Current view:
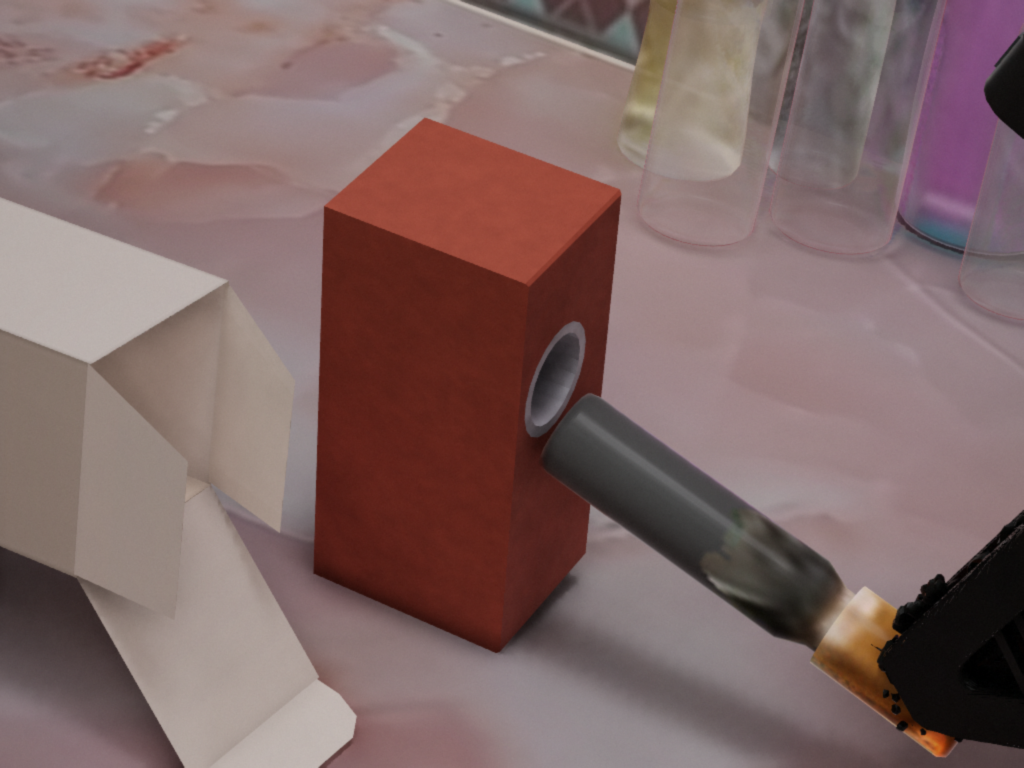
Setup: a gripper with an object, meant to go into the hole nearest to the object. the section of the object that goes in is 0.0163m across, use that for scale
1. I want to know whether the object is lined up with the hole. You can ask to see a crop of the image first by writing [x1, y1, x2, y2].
[420, 190, 900, 670]
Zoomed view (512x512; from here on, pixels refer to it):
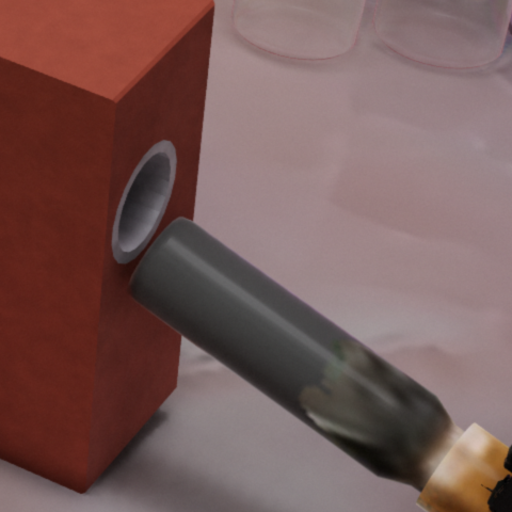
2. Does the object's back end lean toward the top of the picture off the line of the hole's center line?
no
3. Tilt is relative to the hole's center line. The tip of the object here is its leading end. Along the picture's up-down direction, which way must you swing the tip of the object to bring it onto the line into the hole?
Downward
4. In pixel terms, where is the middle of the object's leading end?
(154,254)
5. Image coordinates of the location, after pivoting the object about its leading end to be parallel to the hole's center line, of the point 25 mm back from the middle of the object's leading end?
(288,308)
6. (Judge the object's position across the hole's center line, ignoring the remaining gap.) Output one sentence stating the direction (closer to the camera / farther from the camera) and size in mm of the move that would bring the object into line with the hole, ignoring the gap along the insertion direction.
Move it 4.0 mm closer to the camera.
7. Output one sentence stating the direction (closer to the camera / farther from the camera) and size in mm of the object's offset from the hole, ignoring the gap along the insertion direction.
The object is 4.0 mm farther from the camera.
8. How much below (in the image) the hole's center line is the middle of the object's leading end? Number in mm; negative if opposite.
7.5
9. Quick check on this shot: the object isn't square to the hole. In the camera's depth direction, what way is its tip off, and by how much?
Toward the camera, 8°
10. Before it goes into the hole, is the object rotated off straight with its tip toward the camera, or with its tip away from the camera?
It's rotated with its tip toward the camera.
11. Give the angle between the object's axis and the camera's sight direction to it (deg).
79 deg
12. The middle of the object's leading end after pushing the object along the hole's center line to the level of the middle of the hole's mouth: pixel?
(135,246)
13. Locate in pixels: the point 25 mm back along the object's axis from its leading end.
(275,342)
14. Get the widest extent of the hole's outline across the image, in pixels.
106 px
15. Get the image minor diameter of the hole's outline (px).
37 px
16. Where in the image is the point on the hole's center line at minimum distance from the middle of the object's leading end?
(164,209)
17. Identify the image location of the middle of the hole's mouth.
(144,202)
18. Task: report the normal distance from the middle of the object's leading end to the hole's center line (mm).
8.4 mm
